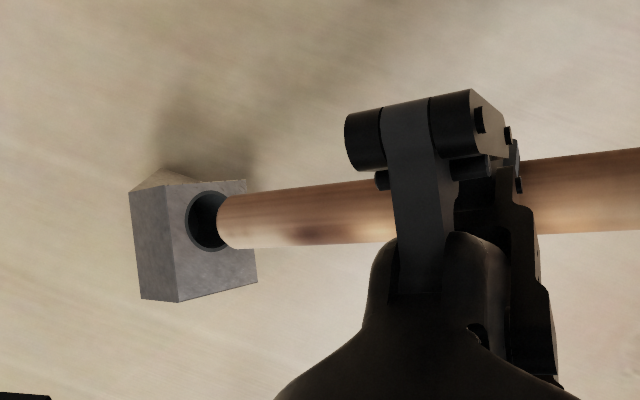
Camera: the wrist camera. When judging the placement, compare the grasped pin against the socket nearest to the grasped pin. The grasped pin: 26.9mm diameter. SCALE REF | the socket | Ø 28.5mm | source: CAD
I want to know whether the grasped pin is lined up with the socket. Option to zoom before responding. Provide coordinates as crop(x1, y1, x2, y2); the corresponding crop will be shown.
crop(190, 110, 430, 350)
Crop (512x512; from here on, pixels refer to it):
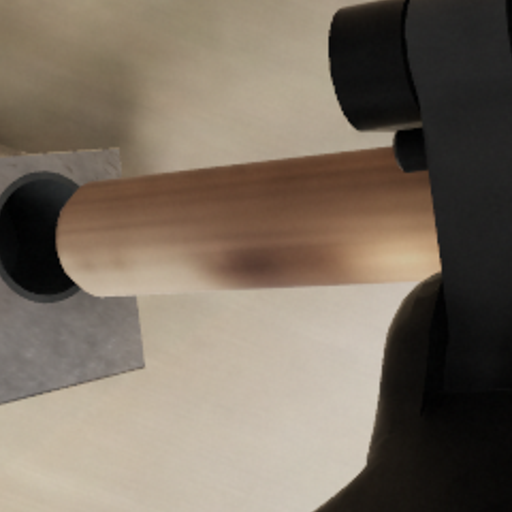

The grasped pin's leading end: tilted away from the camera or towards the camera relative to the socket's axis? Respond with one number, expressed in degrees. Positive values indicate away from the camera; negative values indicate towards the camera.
-14.1

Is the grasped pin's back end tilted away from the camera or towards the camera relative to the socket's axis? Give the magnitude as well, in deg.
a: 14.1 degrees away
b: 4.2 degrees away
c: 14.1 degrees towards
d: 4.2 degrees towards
a

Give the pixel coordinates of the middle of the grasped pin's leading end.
(88, 239)

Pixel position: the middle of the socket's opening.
(47, 237)

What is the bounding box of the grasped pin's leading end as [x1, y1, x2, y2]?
[53, 188, 120, 290]

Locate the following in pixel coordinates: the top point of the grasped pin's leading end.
(83, 188)

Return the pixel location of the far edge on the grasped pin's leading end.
(120, 236)

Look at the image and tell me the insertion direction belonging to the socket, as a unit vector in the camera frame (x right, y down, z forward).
[-0.71, 0.08, 0.70]

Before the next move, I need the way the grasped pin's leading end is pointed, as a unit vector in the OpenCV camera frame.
[-0.86, 0.09, 0.51]

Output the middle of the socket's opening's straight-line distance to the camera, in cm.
27.3 cm

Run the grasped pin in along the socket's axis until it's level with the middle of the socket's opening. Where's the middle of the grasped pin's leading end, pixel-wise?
(46, 243)

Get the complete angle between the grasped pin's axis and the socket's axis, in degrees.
14.1 degrees
